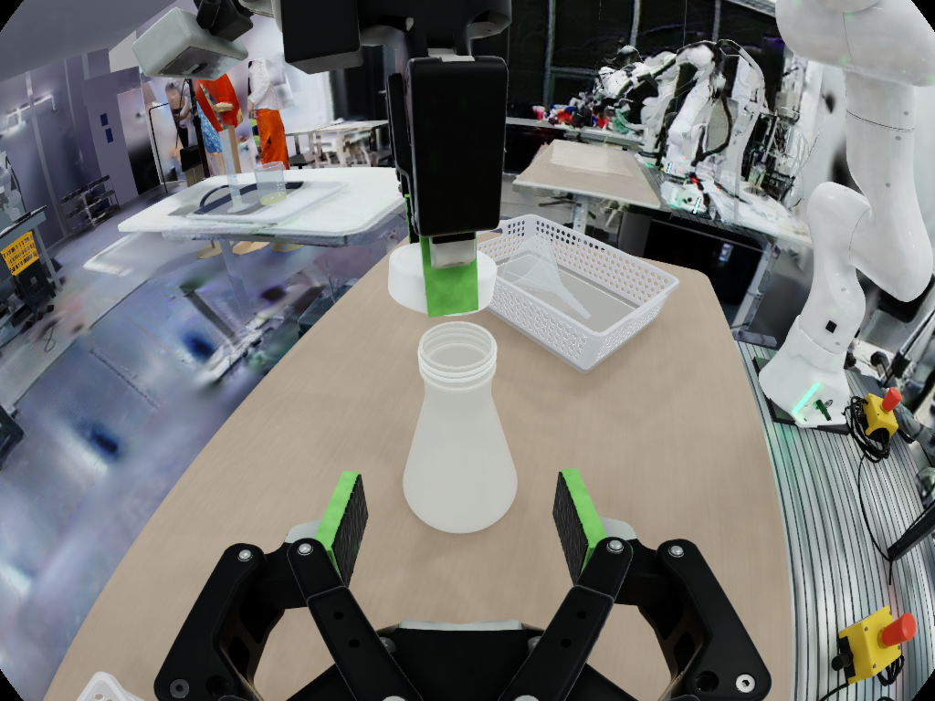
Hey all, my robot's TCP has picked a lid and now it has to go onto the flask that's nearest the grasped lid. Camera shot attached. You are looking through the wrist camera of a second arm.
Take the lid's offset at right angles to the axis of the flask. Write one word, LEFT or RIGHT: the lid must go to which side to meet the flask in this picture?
RIGHT

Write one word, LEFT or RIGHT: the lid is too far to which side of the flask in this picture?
LEFT

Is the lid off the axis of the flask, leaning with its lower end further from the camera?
No

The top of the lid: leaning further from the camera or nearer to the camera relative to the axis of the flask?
Further

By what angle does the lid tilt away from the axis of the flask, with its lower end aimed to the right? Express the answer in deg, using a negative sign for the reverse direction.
-8

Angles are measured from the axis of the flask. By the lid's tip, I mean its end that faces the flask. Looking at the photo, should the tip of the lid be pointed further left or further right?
It should be pointed further right.

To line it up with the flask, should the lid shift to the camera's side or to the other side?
the other side

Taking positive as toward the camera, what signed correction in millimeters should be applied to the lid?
-6 mm

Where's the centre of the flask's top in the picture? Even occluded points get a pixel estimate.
(457, 343)

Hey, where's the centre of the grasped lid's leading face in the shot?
(440, 291)

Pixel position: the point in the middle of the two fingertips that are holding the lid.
(441, 287)

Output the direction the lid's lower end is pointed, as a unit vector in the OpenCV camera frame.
[-0.13, 0.82, 0.55]

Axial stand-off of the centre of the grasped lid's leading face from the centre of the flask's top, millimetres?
40 mm

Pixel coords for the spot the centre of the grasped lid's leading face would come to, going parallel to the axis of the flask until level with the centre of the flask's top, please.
(442, 349)
